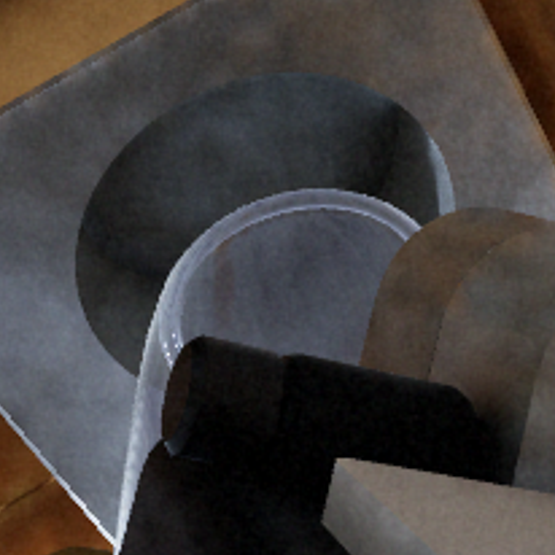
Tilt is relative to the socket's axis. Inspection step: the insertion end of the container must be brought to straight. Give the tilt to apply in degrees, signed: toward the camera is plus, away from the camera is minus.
-2.7°

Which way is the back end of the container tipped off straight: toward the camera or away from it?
The back end is tipped away from the camera.

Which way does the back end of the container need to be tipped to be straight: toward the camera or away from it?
The back end needs to be tipped toward the camera.

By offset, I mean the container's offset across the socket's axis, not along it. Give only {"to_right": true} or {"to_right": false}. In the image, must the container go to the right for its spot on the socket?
{"to_right": false}

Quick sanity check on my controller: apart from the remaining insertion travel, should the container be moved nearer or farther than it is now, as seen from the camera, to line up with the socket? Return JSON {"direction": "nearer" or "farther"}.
{"direction": "nearer"}

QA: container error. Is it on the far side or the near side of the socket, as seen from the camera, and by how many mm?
Far side, 9.4 mm

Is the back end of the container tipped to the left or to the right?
left
